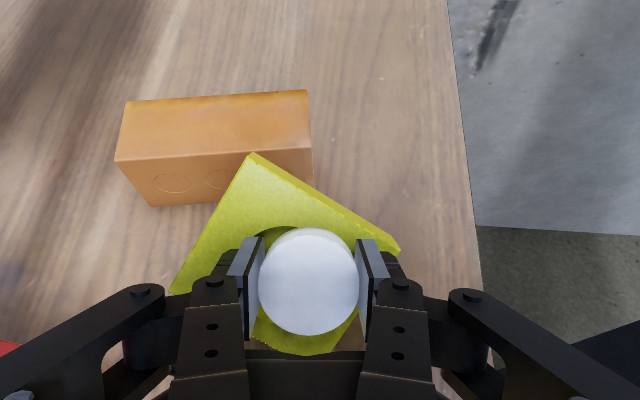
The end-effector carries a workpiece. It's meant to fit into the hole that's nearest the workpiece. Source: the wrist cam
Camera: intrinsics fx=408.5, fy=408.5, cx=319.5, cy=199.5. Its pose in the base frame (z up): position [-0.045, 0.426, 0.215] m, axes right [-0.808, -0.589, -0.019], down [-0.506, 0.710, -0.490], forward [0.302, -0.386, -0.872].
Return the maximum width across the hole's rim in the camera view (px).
105

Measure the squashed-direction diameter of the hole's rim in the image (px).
98

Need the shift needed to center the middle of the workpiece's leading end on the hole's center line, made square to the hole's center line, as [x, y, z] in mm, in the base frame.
[6.0, 7.9, -1.9]

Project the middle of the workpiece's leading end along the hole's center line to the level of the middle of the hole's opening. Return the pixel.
(309, 268)

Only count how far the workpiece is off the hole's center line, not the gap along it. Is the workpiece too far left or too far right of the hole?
right

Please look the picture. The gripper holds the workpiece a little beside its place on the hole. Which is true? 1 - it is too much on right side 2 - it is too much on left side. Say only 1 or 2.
1

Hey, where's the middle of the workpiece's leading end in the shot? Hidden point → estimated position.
(309, 271)

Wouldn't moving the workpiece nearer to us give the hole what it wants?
No

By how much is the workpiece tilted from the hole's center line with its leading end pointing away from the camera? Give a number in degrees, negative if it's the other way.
+5.9

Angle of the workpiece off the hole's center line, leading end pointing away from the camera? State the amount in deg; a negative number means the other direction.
+5.9

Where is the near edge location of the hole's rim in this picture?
(288, 226)

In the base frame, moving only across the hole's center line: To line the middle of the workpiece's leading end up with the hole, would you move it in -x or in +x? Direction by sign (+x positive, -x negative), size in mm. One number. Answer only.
+6.0

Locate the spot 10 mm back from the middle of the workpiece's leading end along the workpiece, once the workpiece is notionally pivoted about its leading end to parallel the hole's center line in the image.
(309, 282)

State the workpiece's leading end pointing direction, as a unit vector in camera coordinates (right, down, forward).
[-0.02, -0.11, 0.99]

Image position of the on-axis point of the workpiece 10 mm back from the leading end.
(308, 279)

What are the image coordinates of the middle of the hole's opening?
(285, 276)
